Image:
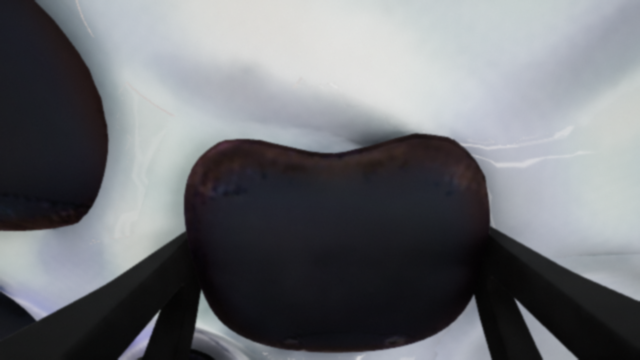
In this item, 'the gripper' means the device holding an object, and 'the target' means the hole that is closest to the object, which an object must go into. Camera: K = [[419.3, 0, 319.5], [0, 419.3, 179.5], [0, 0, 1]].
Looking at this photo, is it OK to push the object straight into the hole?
Not yet. Move the object 5.1 mm left and 8.2 mm away from the camera. Then slide it straight in.
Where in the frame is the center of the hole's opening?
[315, 264]
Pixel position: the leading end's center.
[333, 253]
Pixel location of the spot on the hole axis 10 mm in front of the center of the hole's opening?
[313, 290]
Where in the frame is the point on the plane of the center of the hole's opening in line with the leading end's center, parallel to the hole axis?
[334, 243]
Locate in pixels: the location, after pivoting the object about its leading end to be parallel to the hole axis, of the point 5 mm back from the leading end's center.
[333, 266]
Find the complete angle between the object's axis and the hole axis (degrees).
2
